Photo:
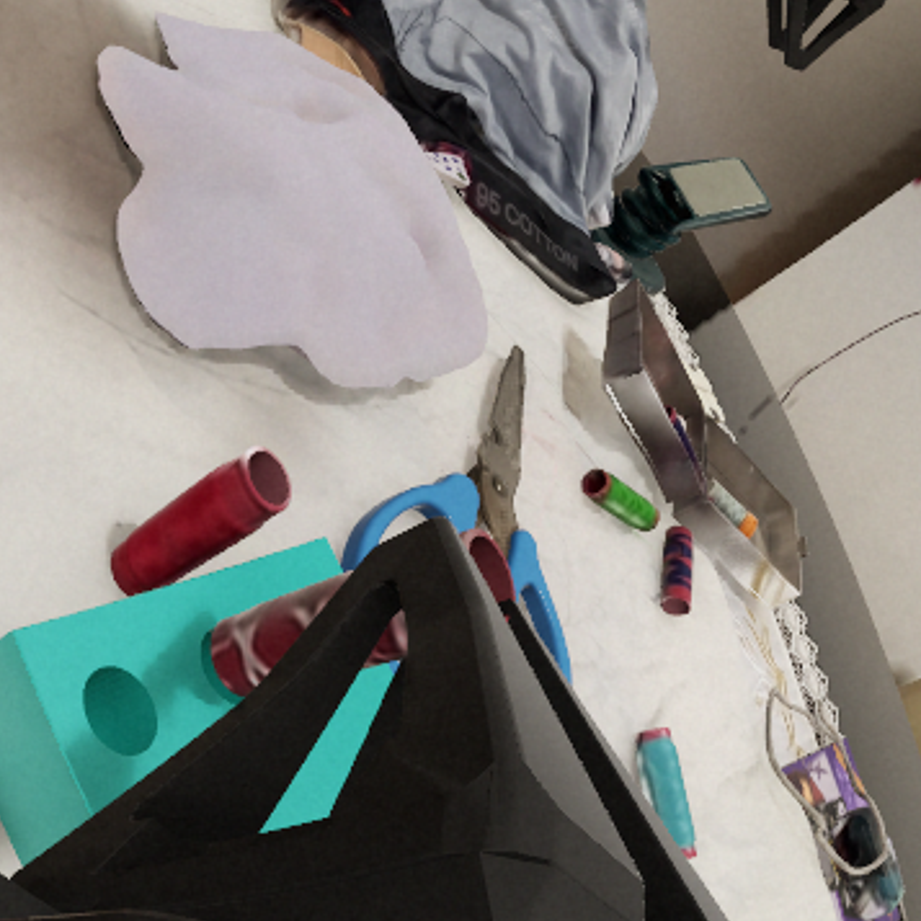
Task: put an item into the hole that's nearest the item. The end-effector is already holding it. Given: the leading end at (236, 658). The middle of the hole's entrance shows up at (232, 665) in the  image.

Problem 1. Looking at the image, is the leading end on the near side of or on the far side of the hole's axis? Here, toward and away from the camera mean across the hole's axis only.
Near side

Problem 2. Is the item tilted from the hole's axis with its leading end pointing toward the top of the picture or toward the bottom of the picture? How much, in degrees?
Up, 6.1 deg

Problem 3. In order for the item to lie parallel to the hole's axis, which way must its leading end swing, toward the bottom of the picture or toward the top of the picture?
Down

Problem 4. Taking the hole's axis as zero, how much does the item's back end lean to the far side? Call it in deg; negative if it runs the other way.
+2.9

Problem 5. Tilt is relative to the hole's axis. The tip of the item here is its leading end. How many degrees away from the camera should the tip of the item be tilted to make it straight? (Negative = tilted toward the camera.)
2.9°
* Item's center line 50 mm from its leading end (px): (454, 589)
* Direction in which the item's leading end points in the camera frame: [-0.74, 0.43, 0.52]
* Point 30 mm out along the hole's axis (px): (329, 620)
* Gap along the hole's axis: 10 mm
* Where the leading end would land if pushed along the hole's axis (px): (206, 672)
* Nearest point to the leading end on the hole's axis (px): (263, 651)
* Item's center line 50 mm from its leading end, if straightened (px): (431, 562)
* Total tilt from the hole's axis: 6.8 deg
